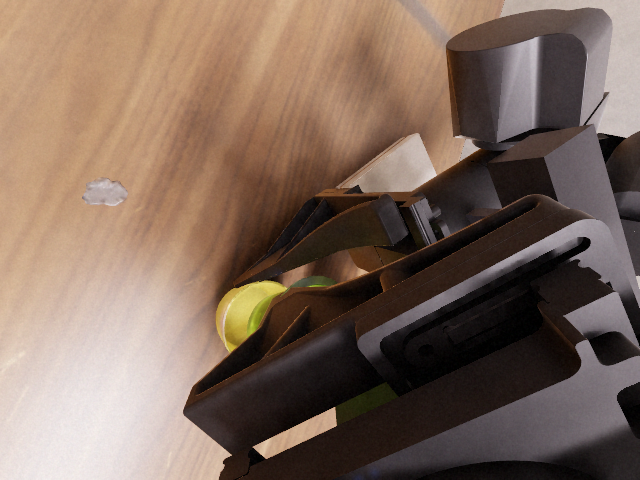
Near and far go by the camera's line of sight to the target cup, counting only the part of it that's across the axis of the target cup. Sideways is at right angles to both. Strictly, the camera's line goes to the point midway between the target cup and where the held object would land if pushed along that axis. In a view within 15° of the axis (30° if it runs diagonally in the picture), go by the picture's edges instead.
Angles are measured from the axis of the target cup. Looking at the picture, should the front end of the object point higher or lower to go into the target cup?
higher
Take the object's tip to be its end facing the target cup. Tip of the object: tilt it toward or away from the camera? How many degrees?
Away, 4°
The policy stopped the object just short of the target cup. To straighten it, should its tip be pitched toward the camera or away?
Its tip should be pitched away from the camera.
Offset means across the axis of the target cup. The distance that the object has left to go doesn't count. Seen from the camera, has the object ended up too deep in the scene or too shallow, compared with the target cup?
Too shallow
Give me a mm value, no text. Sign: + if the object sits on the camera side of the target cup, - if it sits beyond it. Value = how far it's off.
2.5
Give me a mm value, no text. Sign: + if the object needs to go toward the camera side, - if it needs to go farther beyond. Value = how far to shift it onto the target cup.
-2.5
